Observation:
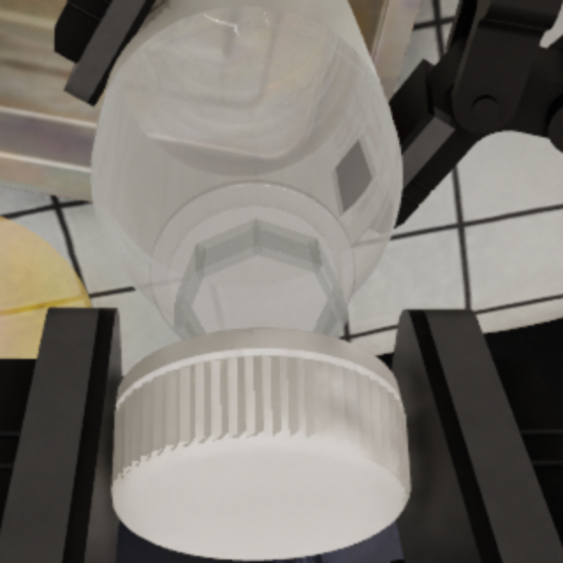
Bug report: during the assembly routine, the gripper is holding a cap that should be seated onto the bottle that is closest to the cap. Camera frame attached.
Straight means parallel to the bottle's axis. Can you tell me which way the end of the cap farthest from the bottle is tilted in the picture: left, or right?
Left
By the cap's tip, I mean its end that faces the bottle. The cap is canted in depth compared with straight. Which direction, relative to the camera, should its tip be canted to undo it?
Away from the camera
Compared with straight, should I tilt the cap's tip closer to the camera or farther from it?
Farther from the camera.
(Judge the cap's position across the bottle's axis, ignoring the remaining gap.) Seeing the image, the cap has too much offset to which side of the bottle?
The left
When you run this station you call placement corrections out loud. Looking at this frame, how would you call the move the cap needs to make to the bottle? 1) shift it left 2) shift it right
2
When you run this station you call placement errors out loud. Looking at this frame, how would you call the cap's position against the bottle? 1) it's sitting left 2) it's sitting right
1
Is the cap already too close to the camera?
Yes
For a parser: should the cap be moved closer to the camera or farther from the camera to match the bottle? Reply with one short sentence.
It should be moved farther from the camera.
